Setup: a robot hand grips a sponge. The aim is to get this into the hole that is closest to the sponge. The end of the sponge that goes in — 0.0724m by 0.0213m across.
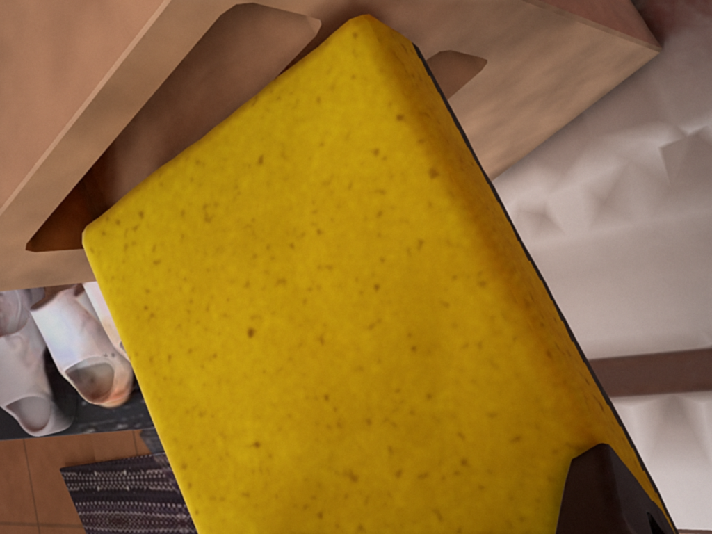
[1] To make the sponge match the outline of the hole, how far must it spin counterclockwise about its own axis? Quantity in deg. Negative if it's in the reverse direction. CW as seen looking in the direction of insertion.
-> +11.0

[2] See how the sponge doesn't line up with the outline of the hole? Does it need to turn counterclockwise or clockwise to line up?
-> counterclockwise

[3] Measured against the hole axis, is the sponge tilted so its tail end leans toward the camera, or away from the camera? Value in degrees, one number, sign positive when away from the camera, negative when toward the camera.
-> +1.0

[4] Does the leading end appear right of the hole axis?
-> Yes

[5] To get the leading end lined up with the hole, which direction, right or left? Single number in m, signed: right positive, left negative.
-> -0.0130

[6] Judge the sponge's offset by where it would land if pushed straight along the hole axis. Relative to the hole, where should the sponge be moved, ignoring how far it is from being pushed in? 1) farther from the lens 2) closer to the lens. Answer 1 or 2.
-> 2

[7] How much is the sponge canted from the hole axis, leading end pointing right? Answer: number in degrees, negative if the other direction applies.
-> +1.2

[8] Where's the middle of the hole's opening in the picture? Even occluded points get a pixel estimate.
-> (162, 145)

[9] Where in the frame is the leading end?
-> (235, 134)

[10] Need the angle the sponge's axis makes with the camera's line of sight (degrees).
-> 64.6

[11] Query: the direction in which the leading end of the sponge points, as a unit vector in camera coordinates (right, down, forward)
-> [-0.43, -0.87, 0.24]

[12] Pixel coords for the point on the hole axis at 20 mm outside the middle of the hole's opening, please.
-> (206, 237)

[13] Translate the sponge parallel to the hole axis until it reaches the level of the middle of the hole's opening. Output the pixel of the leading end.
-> (227, 119)

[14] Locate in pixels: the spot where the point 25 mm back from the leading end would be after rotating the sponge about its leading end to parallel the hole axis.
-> (293, 248)

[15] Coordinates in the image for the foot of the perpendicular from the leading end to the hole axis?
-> (169, 161)
